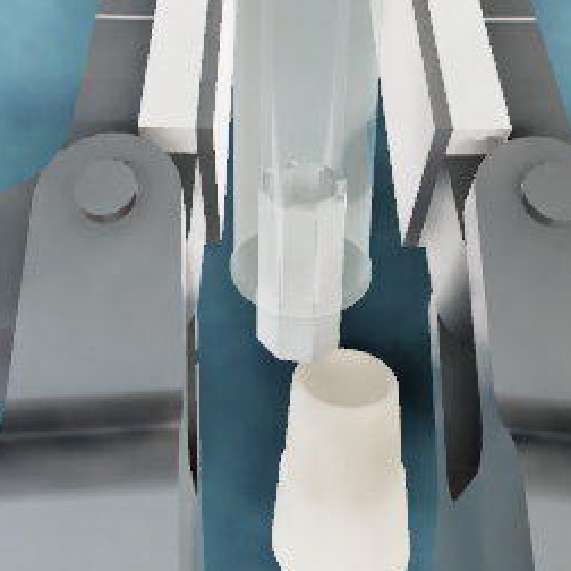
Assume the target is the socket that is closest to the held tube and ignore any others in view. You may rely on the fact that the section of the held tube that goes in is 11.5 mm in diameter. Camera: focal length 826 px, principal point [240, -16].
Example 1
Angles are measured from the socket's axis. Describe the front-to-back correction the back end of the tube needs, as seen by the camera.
Leaning away from the camera

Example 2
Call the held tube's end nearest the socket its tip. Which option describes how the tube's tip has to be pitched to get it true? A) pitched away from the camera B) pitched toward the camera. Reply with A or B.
B

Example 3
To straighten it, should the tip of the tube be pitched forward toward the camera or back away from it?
The tip should be pitched forward toward the camera.

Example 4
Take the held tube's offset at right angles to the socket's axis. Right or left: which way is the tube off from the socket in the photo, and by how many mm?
Left, 7 mm

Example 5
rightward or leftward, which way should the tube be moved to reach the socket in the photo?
rightward

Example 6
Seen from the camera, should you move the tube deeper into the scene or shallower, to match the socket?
Shallower
